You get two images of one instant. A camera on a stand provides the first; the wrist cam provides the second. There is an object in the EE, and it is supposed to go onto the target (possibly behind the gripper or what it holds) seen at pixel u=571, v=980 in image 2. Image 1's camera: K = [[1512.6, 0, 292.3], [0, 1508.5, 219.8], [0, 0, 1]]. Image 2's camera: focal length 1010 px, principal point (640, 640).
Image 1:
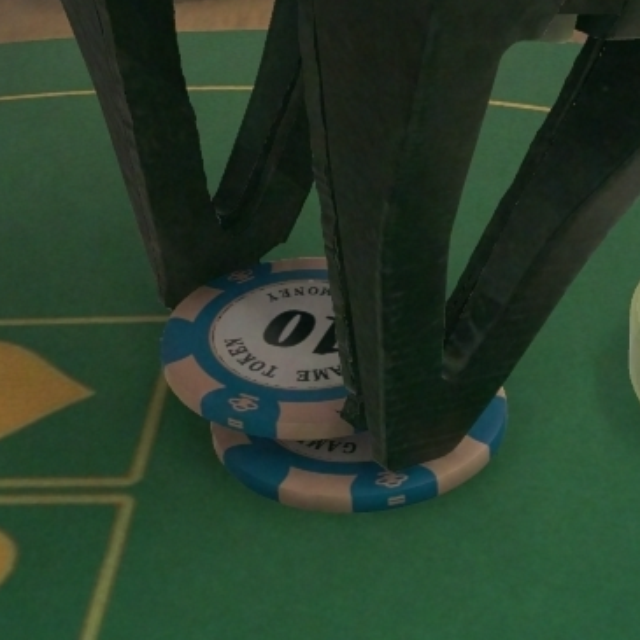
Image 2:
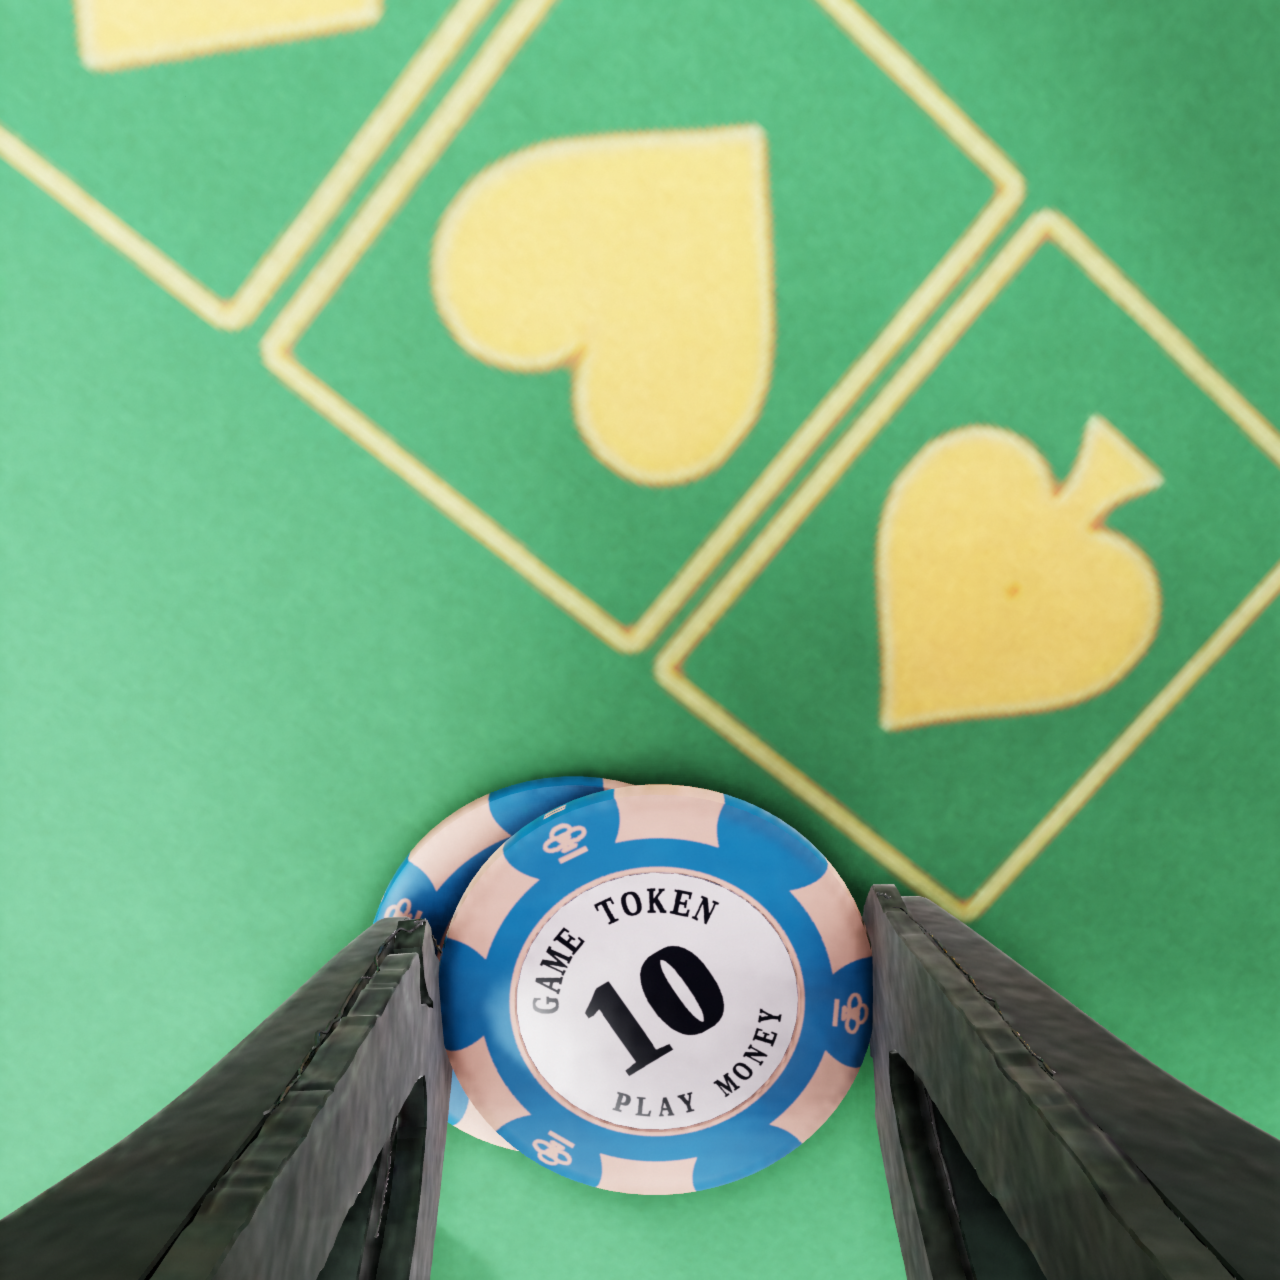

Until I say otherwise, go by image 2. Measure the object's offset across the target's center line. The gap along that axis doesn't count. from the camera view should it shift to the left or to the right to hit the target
to the left
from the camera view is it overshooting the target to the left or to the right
to the right
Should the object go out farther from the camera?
Yes
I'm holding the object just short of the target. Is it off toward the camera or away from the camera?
It's off toward the camera.
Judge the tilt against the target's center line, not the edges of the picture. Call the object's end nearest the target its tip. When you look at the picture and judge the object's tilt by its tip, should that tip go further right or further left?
The tip should go further left.
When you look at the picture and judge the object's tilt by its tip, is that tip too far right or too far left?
The tip is too far right.
